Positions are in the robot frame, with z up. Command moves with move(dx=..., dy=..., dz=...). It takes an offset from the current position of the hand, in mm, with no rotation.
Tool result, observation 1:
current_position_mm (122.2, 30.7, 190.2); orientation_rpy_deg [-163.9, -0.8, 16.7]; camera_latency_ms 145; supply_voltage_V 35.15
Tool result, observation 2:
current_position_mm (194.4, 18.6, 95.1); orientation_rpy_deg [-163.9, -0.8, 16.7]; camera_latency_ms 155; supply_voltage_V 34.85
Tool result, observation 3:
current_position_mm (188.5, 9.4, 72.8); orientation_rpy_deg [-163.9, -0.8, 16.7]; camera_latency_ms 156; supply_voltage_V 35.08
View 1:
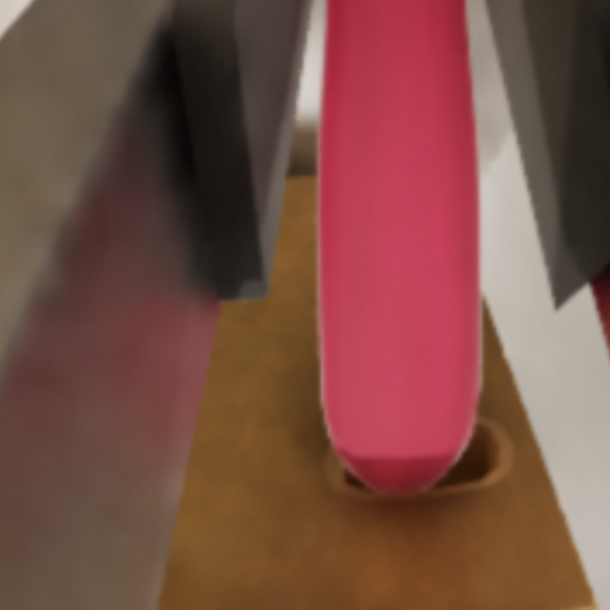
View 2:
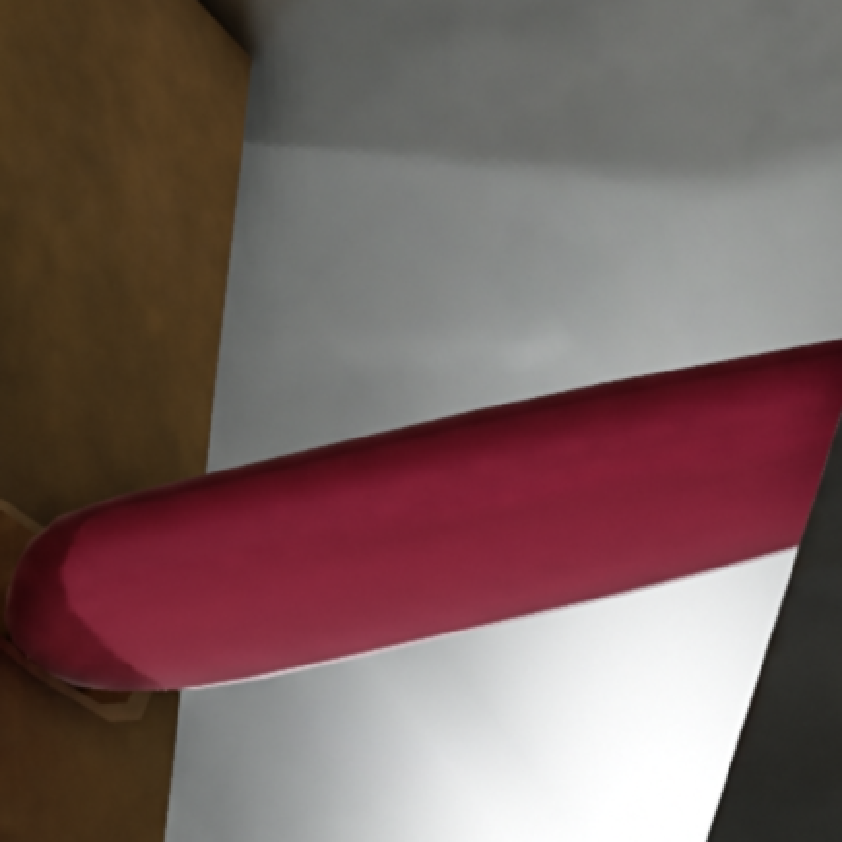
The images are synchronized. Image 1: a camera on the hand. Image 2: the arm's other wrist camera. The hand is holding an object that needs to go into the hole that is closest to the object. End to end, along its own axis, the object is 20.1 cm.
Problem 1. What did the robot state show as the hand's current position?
(188.5, 9.4, 72.8)
